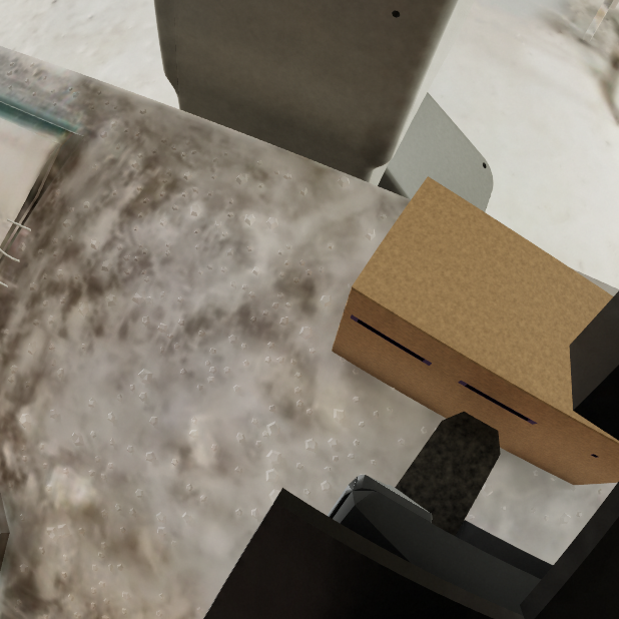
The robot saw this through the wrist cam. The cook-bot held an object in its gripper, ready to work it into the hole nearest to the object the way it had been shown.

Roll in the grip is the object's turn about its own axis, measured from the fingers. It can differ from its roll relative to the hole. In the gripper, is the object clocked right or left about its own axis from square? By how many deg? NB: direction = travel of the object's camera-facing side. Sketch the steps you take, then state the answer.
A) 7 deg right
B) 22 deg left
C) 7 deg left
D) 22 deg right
Across its leading end, its midline runs from (461, 410) to (500, 432)
Square in the fingers, that would run from (463, 409) to (498, 433)
So it's rolled about 22° left
Answer: B
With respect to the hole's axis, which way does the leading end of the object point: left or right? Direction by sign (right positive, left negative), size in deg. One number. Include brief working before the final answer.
Leading end at (480, 421)
30 mm back along its center line: (442, 483)
If it were straight, that would be at (449, 487)
The difference has a component of 8.6 px left
At about 2.59 px/mm, that's 8.6 / 2.59 = 3.3 mm
Its back end leans asin(3.3 / 30) = 6° that way, so its leading end points right
Answer: 6
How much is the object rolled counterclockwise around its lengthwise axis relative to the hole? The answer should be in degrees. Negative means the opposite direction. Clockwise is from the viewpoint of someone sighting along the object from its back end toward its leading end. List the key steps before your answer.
Across its leading end, its midline runs from (461, 410) to (500, 432)
Matched to the hole, that would run from (462, 409) to (498, 433)
So it's rolled about 20° counterclockwise
Answer: 20
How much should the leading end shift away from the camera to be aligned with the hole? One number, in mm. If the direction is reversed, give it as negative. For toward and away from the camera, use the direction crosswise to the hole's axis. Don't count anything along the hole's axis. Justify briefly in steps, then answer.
Leading end at (480, 421), hole at (498, 403)
Gap along the axis ≈ 10.4 mm
Pushed straight in, it lands at (491, 399)
Its miss has a component of 0.4 px towards the camera
Scale that way ≈ 0.75 px/mm
Offset = 0.4 / 0.75 = 0.5 mm
Answer: 0.5
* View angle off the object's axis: 75 deg
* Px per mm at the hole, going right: 2.4
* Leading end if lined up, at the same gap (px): (487, 425)
